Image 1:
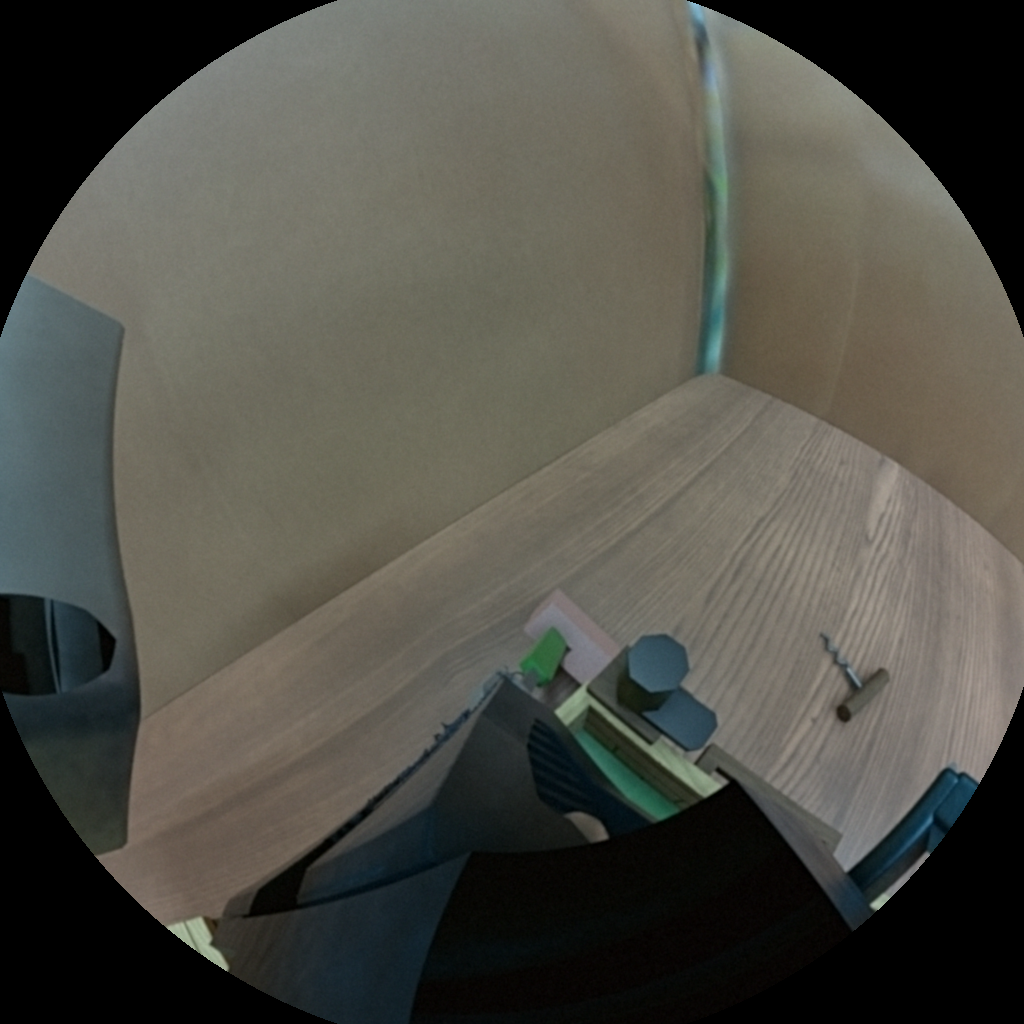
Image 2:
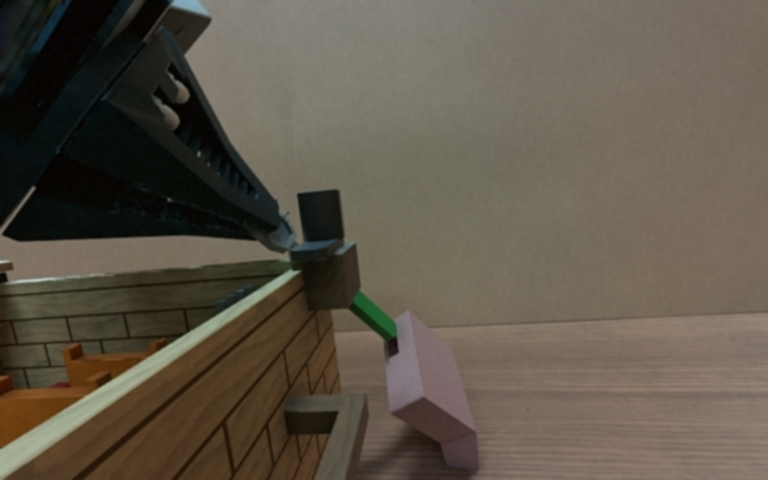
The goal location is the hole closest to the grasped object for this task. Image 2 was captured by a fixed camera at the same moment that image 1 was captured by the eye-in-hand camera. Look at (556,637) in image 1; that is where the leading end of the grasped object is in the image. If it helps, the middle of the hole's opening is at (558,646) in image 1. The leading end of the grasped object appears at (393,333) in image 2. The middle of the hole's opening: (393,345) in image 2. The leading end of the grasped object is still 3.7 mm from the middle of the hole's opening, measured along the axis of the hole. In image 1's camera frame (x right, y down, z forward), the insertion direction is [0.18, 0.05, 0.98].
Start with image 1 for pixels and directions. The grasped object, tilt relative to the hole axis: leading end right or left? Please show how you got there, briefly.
Leading end at (556,637)
50 mm back along its center line: (539,664)
If it were straight, that would be at (547,672)
The difference has a component of 9.3 px left
At about 2.59 px/mm, that's 9.3 / 2.59 = 3.6 mm
Its back end leans asin(3.6 / 50) = 4° that way, so its leading end points right
=> right

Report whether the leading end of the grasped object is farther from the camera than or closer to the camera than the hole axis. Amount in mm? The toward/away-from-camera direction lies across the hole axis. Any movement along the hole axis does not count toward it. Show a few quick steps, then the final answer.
Image 1: leading end at (556,637), hole at (558,646)
Image 2: leading end at (393,333), hole at (393,345)
Let g be the gap along the axis, d the offset away from image 1's camera, and s the offset to the right in image 1
s ≈ -2.3 mm
In image 1 it looks -4.3 mm out along the axis: 0.3 g + 0.95 d + 0.02 s = -4.3
In image 2 it looks 4.1 mm out along the axis: 0.75 g + 0.04 d - 0.66 s = 4.1
Solving: g = 3.7 mm, d = -5.7 mm
=> 5.7 mm closer

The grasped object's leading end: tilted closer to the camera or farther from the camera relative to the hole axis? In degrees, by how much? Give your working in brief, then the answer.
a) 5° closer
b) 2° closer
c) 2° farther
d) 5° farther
If it were straight, the grasped object would be seen about 16° from end-on
It's seen about 14° from end-on
Its back end leans 16 - 14 = 2° closer to the camera, so its leading end points farther from the camera
=> c

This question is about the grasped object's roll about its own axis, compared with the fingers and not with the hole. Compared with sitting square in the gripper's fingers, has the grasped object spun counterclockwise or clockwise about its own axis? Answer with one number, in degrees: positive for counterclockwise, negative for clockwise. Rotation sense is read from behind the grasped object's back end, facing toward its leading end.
-7

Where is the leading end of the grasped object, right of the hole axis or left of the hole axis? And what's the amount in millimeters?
2.3 mm left

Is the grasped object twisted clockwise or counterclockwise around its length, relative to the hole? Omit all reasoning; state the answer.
clockwise

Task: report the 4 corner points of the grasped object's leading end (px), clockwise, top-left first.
(545,633), (554,626), (566,641), (557,647)

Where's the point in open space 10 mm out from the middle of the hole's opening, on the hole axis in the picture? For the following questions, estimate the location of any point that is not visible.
(557,652)

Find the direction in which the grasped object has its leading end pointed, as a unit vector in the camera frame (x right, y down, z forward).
[0.24, 0.11, 0.96]

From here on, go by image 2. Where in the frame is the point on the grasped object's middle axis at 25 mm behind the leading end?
(365,309)

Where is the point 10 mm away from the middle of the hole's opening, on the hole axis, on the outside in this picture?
(382,338)

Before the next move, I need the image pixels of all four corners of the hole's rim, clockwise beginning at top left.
(387,339), (396,334), (399,352), (389,358)

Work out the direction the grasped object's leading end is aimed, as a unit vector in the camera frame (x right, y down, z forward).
[0.64, 0.66, 0.40]

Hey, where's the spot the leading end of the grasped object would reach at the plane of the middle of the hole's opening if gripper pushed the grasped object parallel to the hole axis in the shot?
(396,336)

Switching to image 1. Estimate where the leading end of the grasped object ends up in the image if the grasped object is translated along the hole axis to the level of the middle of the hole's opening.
(556,635)

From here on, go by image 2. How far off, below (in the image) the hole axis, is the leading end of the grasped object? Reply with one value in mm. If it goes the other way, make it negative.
-5.8

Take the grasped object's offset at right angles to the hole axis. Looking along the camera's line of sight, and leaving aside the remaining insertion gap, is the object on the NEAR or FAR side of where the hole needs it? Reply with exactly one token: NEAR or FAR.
FAR
